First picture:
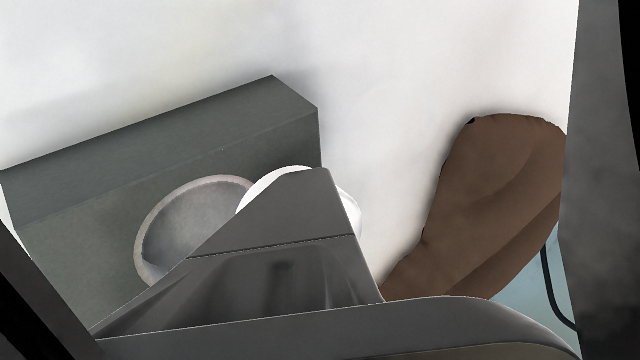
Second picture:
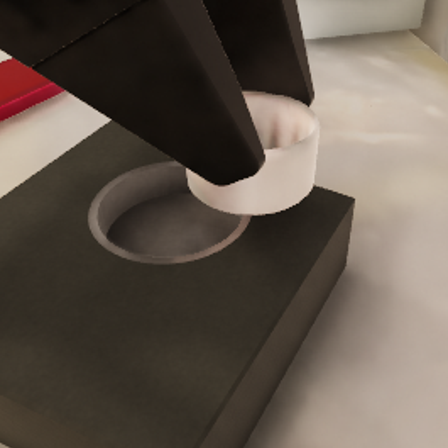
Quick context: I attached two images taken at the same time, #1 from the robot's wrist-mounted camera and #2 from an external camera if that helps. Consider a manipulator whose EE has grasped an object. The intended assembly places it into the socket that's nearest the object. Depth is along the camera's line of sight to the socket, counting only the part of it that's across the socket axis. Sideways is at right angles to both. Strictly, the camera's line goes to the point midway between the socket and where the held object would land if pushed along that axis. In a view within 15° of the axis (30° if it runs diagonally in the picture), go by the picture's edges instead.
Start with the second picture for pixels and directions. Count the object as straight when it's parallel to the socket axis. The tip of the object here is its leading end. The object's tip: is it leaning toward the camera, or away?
toward
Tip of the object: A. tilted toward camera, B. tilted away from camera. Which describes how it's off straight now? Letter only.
A
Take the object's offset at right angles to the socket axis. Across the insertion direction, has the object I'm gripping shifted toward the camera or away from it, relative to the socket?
It has shifted toward the camera.
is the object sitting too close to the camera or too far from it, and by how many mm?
too close to the camera, 5.0 mm
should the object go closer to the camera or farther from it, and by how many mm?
farther from the camera, 5.0 mm
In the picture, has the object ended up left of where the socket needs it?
No
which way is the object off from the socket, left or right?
right
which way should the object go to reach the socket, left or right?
left
